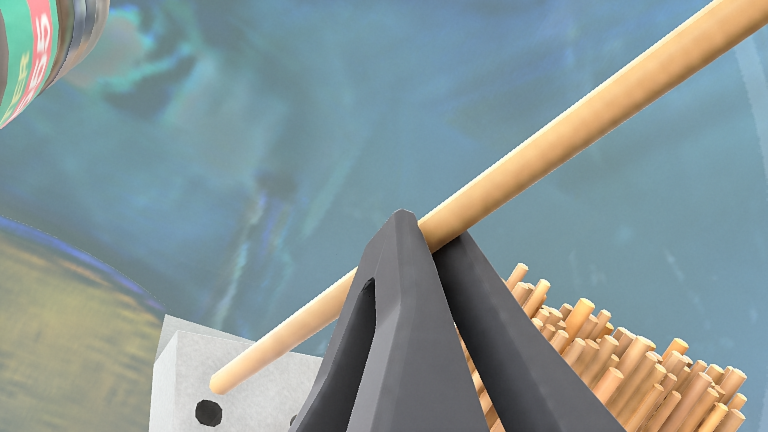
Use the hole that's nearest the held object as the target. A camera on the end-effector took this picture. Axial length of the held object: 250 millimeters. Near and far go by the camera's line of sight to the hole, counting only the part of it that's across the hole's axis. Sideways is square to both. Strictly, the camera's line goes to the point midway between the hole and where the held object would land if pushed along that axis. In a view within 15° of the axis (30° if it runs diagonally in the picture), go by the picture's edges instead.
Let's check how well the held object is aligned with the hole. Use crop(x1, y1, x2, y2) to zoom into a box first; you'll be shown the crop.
crop(120, 272, 280, 432)
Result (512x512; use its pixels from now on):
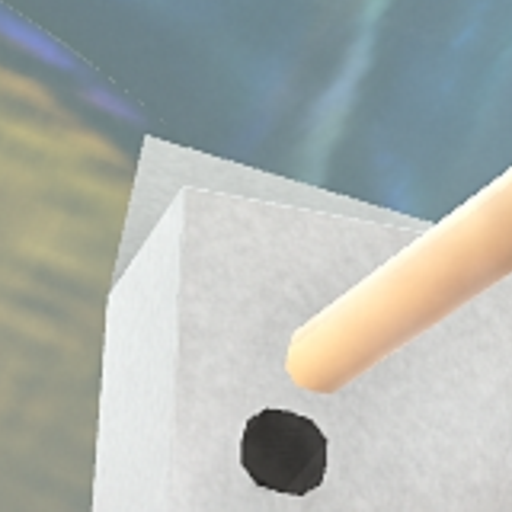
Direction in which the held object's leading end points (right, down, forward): [-0.46, 0.38, 0.80]
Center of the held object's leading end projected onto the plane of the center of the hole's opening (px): (259, 433)
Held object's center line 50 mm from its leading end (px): (491, 236)
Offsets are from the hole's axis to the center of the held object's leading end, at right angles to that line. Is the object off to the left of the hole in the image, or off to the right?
It's off to the left.
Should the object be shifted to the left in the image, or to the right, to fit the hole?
It should be shifted to the right.
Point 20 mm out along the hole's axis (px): (358, 362)
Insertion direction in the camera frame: [-0.51, 0.61, 0.61]
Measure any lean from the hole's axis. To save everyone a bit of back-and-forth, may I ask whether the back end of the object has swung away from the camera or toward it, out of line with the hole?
Toward
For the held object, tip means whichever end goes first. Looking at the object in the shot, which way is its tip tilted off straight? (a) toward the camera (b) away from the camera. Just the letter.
b
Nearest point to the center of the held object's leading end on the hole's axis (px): (345, 378)
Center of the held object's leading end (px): (318, 359)
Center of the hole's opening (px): (284, 451)
